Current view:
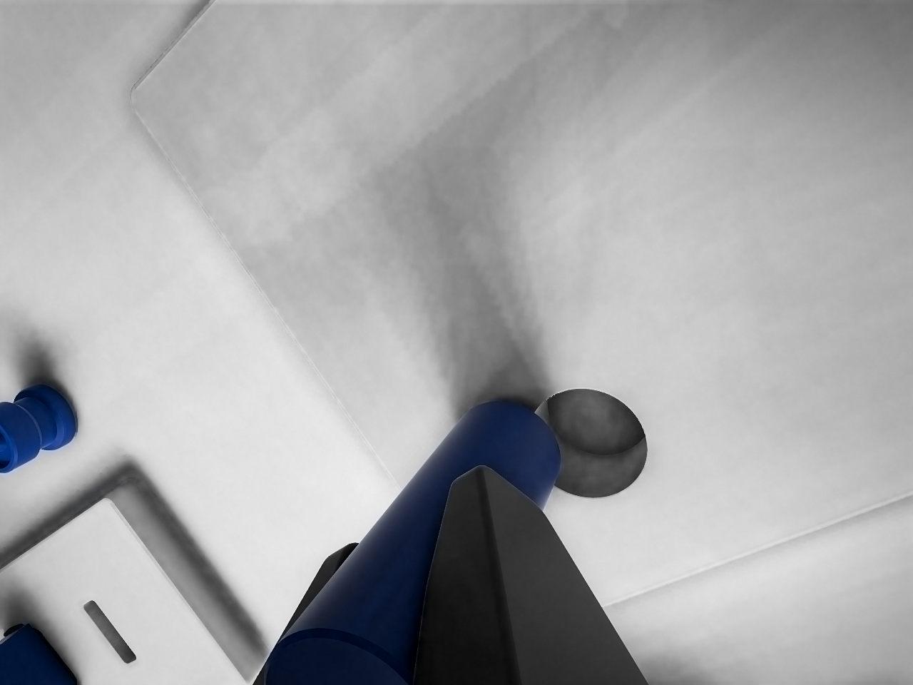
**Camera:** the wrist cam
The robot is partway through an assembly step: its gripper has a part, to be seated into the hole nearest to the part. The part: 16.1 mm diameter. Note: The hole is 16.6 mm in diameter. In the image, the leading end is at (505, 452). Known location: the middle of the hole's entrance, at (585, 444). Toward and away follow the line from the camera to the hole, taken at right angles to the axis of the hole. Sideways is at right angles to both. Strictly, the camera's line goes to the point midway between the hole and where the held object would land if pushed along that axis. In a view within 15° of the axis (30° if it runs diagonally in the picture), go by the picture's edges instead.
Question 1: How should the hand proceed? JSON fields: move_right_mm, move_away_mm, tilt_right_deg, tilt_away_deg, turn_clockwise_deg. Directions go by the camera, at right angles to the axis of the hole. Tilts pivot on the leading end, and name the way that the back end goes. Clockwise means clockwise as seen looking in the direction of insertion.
{"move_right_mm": 9.7, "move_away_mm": -5.2, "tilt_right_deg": 0, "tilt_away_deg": 0, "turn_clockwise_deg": 0}
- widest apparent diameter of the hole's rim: 120 px
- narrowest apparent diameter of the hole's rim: 104 px
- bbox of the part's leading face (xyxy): [452, 400, 561, 502]
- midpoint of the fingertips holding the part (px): (429, 536)
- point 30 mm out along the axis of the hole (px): (539, 569)
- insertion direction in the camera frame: [0.32, -0.31, 0.90]
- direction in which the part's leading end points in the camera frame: [0.33, -0.30, 0.90]
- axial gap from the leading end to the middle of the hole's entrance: 3 mm
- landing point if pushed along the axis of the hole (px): (510, 443)
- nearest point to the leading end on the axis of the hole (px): (582, 453)
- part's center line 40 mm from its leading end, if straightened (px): (394, 642)
